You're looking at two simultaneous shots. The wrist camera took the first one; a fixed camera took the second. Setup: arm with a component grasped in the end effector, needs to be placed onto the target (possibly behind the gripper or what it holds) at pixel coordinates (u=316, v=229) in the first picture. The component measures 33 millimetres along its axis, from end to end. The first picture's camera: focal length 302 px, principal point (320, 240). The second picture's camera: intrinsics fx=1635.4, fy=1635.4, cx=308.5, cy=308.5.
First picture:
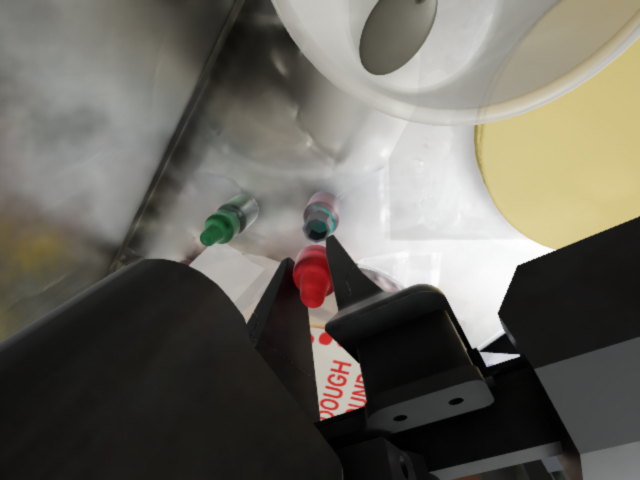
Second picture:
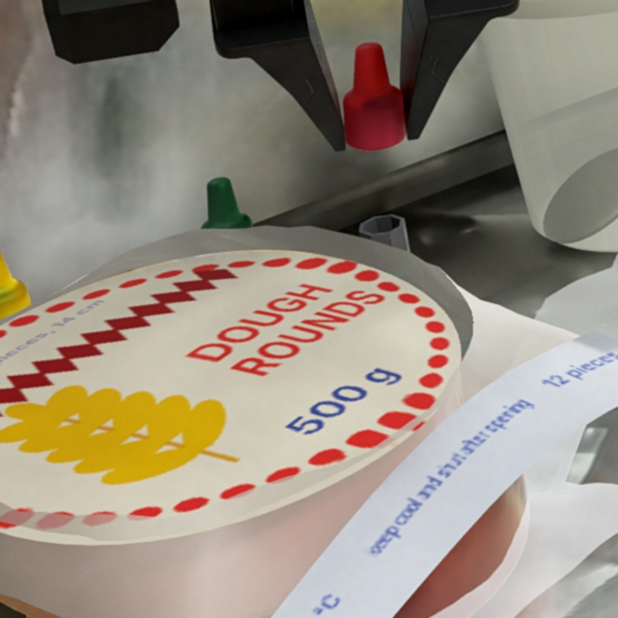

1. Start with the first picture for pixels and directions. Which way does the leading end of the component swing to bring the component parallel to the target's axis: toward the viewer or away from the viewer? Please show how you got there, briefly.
Leading end at (317, 263)
30 mm back along its center line: (310, 295)
If it were straight, that would be at (306, 296)
The difference has a component of 2.5 px toward the viewer
At about 2.07 px/mm, that's 2.5 / 2.07 = 1.2 mm
Its rear end leans asin(1.2 / 30) = 2° that way, so its leading end points away from the viewer
Answer: Toward
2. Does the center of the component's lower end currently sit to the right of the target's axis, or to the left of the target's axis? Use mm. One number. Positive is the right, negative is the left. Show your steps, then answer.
Leading end at (317, 263), target at (316, 229)
Gap along the axis ≈ 34.7 mm
Pushed straight on, it lands at (326, 237)
Its miss has a component of 12.5 px to the right
Scale that way ≈ 1.67 px/mm
Offset = 12.5 / 1.67 = 7.5 mm
Answer: 7.5
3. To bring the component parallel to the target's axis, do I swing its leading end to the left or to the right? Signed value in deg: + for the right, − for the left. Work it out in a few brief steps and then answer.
Leading end at (317, 263)
30 mm back along its center line: (310, 295)
If it were straight, that would be at (306, 296)
The difference has a component of 3.0 px to the right
At about 2.47 px/mm, that's 3.0 / 2.47 = 1.2 mm
Its rear end leans asin(1.2 / 30) = 2° that way, so its leading end points to the left
Answer: 2
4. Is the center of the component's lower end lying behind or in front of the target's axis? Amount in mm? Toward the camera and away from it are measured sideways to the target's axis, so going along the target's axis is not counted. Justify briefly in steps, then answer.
The first picture: leading end at (317, 263), target at (316, 229)
The second picture: leading end at (375, 139), target at (381, 225)
Let g be the gap along the axis, d the offset away from the first picture's camera, and s the offset to the right in the first picture
s ≈ 7.5 mm
In the first picture it looks 14.9 mm out along the axis: 0.38 g + 0.92 d - 0.05 s = 14.9
In the second picture it looks 28.8 mm out along the axis: 0.91 g - 0.27 d - 0.31 s = 28.8
Solving: g = 34.9 mm, d = 2.2 mm
Answer: 2.2 mm behind
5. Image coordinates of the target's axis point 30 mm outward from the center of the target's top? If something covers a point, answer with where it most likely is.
(306, 250)
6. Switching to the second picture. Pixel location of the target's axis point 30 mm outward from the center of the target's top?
(367, 146)
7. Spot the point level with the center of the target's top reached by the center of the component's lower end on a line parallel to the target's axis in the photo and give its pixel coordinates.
(392, 231)
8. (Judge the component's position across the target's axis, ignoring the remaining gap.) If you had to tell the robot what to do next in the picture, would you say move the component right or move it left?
I'd say move it left.
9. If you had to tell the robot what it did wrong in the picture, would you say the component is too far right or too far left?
I'd say it's too far right.
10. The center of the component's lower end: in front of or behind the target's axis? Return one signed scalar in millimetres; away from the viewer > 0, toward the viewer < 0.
-7.1
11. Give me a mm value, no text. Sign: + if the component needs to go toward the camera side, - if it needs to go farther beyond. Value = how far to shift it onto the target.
-7.1
